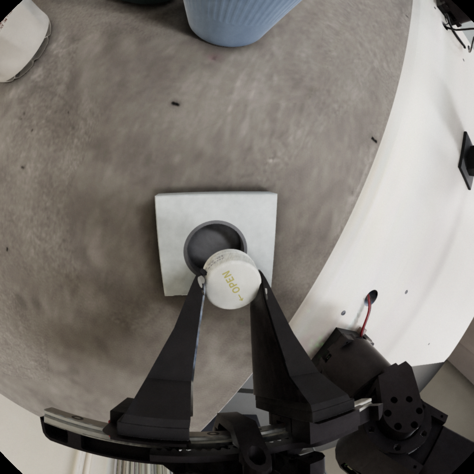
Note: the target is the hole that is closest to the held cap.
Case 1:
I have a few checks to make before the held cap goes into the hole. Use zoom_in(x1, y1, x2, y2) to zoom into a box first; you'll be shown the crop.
zoom_in(150, 180, 300, 330)
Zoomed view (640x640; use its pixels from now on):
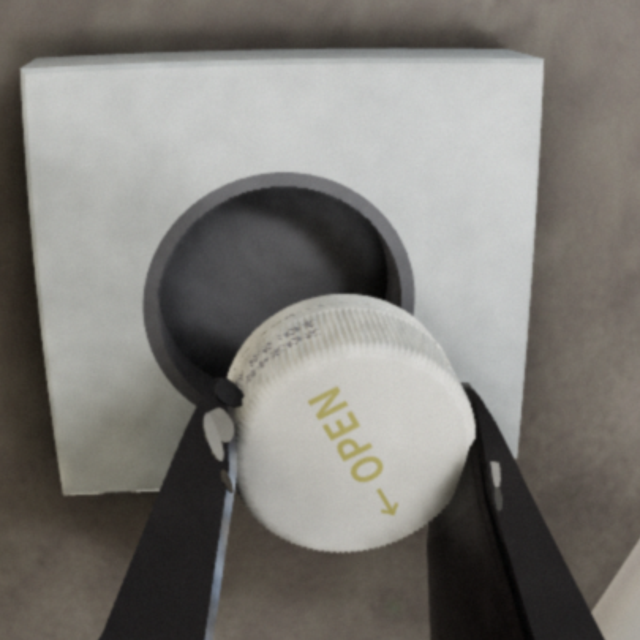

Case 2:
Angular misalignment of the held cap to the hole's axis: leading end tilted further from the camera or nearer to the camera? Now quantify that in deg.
2 degrees nearer

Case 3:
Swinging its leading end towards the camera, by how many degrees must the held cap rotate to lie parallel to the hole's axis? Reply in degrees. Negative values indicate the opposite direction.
-2

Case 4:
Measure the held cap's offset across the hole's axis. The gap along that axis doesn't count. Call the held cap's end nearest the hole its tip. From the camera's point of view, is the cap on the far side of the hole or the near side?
The far side

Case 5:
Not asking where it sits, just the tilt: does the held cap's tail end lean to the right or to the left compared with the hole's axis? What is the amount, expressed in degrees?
2 degrees left

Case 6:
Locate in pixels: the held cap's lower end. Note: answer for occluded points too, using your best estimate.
(336, 397)

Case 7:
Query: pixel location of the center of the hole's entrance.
(281, 307)

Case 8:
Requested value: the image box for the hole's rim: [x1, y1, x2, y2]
[157, 186, 401, 417]

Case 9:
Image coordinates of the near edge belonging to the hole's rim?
(240, 194)

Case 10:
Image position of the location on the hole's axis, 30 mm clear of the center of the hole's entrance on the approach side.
(312, 400)

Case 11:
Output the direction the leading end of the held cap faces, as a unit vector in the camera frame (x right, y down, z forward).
[-0.19, -0.33, 0.93]

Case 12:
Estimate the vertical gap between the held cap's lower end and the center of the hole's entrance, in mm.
12.7

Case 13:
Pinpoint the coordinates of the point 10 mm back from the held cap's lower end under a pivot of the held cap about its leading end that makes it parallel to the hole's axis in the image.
(350, 432)

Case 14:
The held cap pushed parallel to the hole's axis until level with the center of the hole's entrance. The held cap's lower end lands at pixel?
(321, 359)
